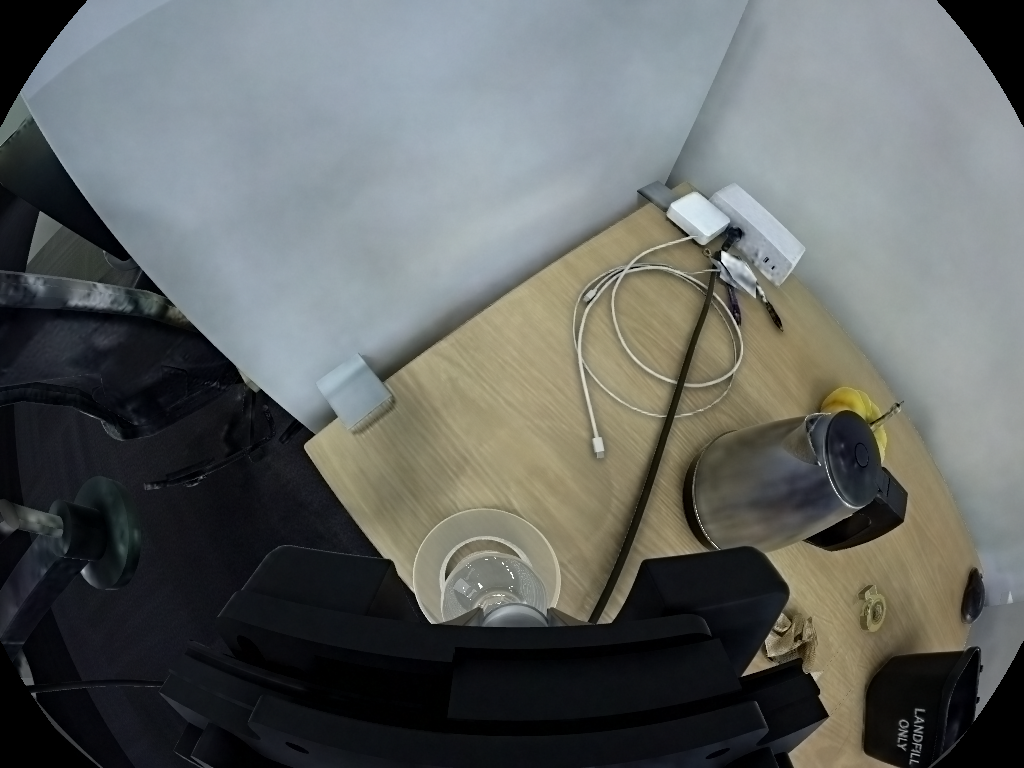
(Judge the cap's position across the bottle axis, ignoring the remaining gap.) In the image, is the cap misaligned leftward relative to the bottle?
No
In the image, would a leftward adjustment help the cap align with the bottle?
Yes
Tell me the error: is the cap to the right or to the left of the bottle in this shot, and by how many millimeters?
To the right, 3.0 millimeters
